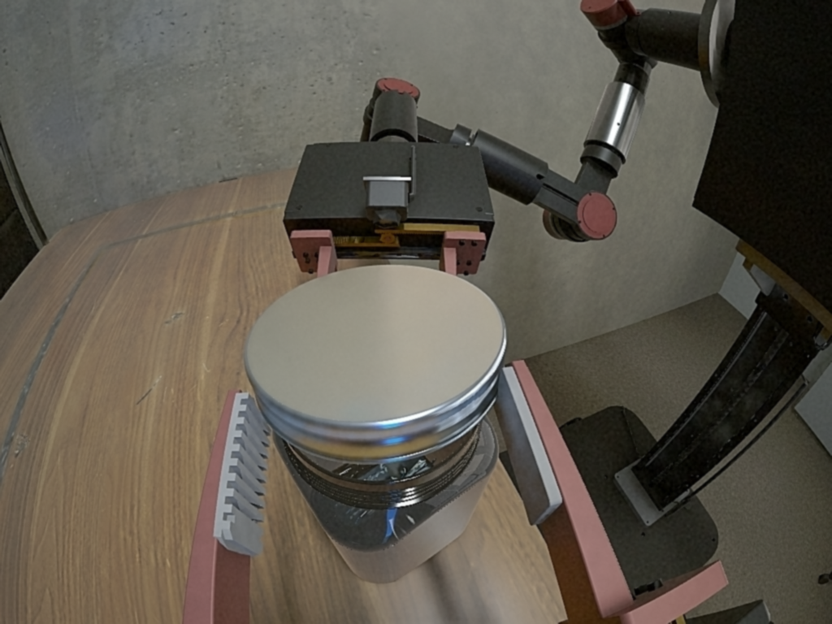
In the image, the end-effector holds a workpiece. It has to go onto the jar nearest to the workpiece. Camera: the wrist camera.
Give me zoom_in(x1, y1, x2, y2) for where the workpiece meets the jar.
zoom_in(210, 180, 570, 540)
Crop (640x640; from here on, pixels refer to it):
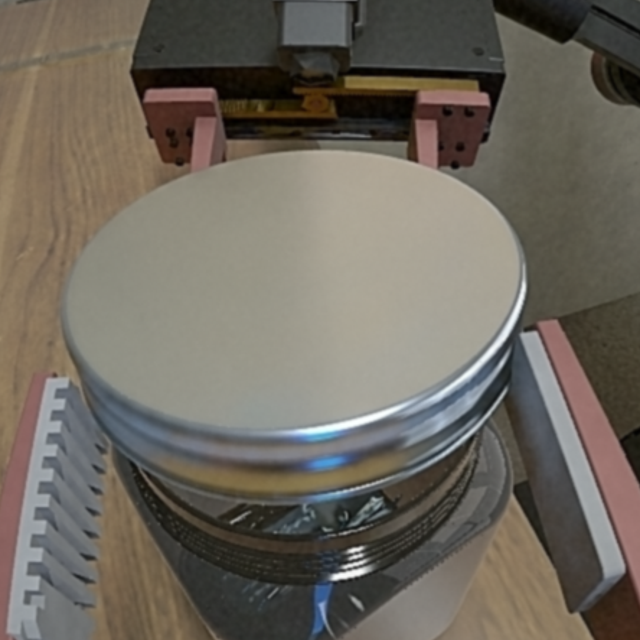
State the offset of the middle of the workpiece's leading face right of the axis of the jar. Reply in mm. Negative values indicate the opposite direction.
0
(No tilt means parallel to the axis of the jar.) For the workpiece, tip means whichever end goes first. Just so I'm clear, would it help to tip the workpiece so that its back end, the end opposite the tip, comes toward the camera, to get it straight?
Yes
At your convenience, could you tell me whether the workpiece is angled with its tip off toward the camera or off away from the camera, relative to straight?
Toward
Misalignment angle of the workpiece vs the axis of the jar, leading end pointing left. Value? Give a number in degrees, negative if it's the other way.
-3
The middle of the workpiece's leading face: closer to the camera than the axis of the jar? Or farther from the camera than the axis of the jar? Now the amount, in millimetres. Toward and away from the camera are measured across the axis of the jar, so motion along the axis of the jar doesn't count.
0 mm
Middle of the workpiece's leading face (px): (297, 321)
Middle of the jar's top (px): (299, 367)
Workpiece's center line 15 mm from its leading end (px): (289, 256)
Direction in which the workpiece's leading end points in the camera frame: [0.04, 0.84, 0.55]
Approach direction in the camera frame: [-0.03, 0.77, 0.63]
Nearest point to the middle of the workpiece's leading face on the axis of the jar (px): (296, 320)
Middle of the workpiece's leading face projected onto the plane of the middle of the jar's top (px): (300, 368)
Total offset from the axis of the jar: 0 mm
